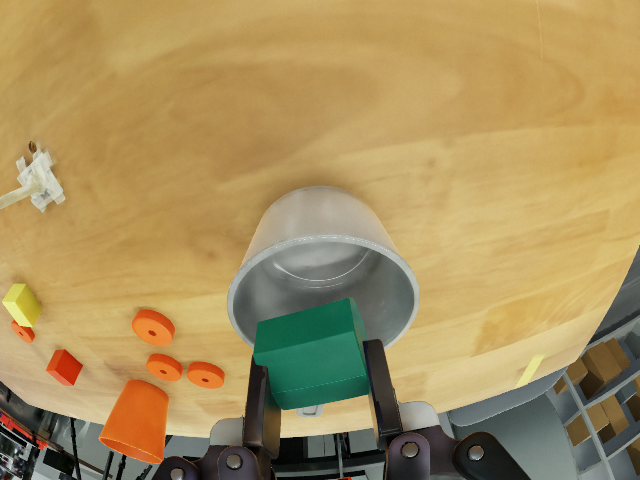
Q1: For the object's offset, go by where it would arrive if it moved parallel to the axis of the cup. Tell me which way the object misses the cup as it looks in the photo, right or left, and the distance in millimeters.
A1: Left, 3 millimeters
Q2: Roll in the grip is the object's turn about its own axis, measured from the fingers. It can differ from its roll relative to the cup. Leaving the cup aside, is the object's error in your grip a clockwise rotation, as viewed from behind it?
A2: No
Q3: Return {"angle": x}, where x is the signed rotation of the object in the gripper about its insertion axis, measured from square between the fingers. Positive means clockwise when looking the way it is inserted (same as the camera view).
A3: {"angle": -13}
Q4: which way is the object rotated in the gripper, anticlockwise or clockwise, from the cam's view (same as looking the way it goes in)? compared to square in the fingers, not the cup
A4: anticlockwise
